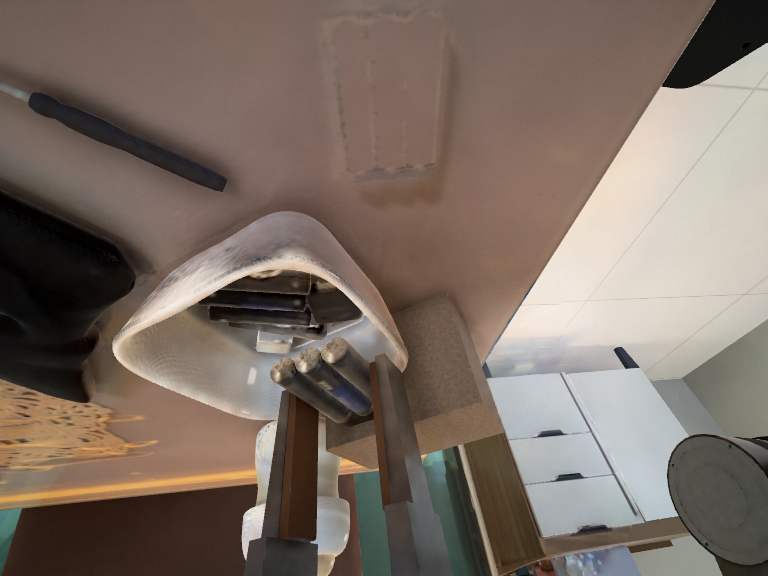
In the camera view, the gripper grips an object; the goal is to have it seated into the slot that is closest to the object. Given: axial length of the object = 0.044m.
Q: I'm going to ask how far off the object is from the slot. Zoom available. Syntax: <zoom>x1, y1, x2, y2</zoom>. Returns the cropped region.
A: <zoom>270, 280, 460, 470</zoom>
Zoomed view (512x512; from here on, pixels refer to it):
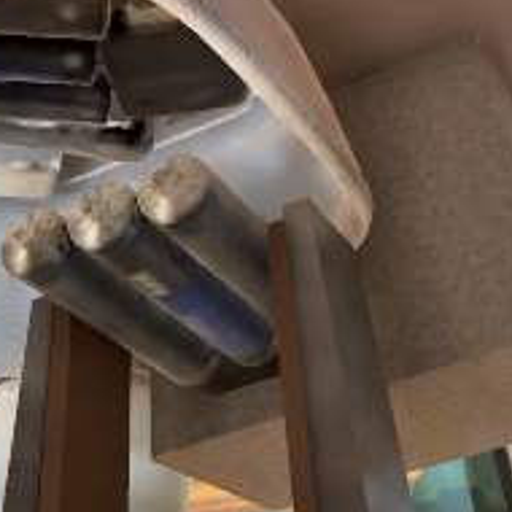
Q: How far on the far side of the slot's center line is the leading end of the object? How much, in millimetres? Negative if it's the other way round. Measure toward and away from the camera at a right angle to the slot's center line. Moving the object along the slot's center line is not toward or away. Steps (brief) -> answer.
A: Leading end at (258, 338), slot at (272, 345)
Gap along the axis ≈ 12.9 mm
Pushed straight in, it lands at (296, 363)
Its miss has a component of 29.9 px closer to the camera
Scale that way ≈ 5.01 px/mm
Offset = 29.9 / 5.01 = 6.0 mm
Answer: -6.0
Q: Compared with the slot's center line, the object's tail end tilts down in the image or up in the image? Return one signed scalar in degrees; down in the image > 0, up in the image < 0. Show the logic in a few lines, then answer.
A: Leading end at (258, 338)
30 mm back along its center line: (155, 257)
If it were straight, that would be at (150, 265)
The difference has a component of 10.0 px up in the image
At about 7.78 px/mm, that's 10.0 / 7.78 = 1.3 mm
Its tail end leans asin(1.3 / 30) = 2° that way, so its leading end points down in the image
Answer: -2
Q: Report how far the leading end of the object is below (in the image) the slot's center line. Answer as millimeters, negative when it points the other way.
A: 0.3
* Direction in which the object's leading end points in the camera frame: [0.43, 0.60, 0.68]
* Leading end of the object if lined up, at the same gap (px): (234, 319)
